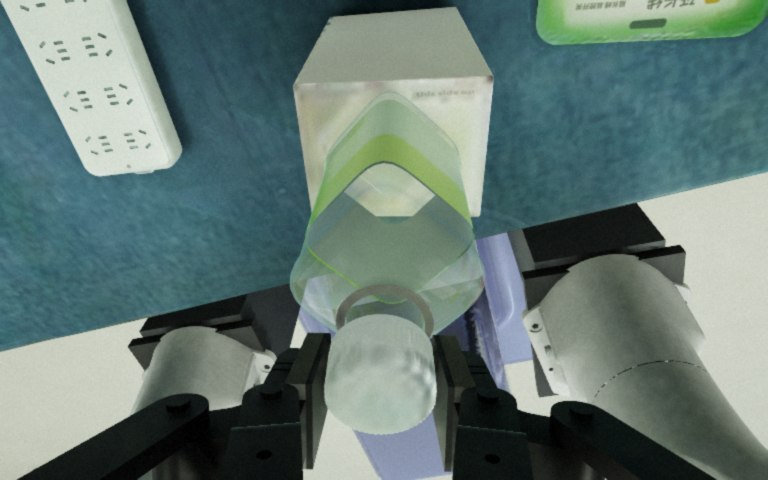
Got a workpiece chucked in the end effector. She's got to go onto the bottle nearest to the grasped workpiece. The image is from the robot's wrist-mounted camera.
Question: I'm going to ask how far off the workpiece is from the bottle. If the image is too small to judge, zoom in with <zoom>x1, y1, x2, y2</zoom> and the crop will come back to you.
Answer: <zoom>270, 240, 480, 450</zoom>
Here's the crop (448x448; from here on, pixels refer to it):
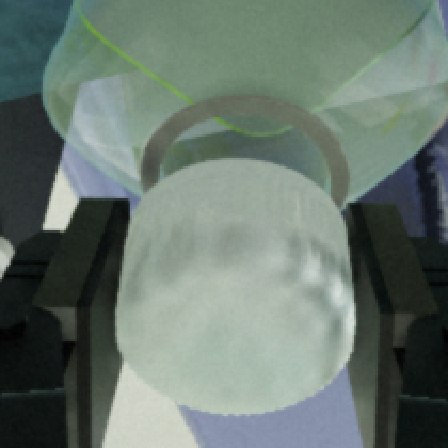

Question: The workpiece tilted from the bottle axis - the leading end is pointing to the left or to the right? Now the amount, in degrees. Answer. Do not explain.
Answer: 1° left

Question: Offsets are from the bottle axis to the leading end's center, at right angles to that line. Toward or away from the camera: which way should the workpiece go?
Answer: Toward the camera

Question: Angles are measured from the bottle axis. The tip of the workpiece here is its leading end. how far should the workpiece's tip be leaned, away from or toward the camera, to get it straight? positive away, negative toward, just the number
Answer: -3°

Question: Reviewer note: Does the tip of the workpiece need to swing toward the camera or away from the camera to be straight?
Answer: The tip needs to swing 3° toward the camera.

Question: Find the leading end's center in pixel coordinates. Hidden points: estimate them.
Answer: (237, 244)

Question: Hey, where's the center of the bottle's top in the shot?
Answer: (244, 181)

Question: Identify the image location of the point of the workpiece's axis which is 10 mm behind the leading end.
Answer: (235, 295)

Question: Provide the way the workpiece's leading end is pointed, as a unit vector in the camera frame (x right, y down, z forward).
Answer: [0.01, -0.50, 0.86]

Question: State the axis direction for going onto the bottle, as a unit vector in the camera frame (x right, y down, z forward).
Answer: [0.03, -0.55, 0.84]

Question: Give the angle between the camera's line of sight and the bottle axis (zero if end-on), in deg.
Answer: 43

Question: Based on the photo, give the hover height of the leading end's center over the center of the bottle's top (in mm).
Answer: 11

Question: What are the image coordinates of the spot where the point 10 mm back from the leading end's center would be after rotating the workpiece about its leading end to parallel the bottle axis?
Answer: (234, 298)

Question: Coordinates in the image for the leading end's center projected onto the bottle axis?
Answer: (242, 235)

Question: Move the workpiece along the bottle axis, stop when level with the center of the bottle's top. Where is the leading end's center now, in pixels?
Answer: (240, 189)
